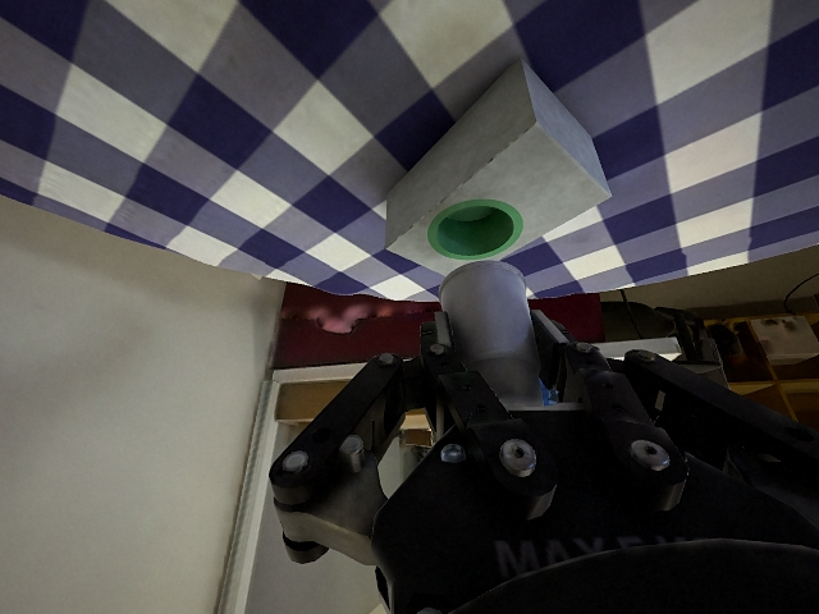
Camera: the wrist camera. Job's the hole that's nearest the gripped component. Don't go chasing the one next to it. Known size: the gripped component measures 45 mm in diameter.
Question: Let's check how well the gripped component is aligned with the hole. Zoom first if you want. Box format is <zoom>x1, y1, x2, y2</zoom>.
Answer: <zoom>300, 110, 610, 420</zoom>
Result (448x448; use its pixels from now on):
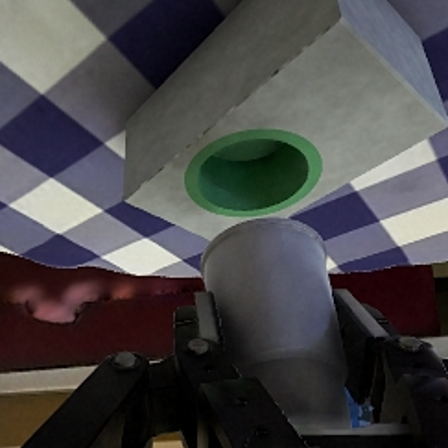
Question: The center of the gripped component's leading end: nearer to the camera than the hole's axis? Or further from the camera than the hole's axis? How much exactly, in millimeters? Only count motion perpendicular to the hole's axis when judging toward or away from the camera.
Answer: nearer, 5.6 mm
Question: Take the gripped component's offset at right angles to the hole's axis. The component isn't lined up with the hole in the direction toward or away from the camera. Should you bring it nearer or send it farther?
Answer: Farther
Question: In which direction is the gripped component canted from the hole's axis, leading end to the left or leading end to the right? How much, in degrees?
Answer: left, 2°
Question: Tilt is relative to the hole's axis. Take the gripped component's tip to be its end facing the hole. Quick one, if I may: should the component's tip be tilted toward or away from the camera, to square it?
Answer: Toward
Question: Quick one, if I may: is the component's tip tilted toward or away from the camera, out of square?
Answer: Away
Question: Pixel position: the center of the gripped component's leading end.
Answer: (262, 262)
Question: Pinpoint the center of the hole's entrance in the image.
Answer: (251, 178)
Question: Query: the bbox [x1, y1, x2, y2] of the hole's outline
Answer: [196, 138, 308, 210]
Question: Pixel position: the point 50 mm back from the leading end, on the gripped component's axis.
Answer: (282, 387)
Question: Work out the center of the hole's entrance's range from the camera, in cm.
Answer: 20.9 cm
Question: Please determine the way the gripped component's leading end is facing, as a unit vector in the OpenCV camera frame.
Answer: [0.01, -0.78, 0.63]
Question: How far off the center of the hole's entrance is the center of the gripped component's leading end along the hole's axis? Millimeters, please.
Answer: 42.8 mm
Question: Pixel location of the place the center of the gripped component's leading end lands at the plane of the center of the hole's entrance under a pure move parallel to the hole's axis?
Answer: (252, 169)
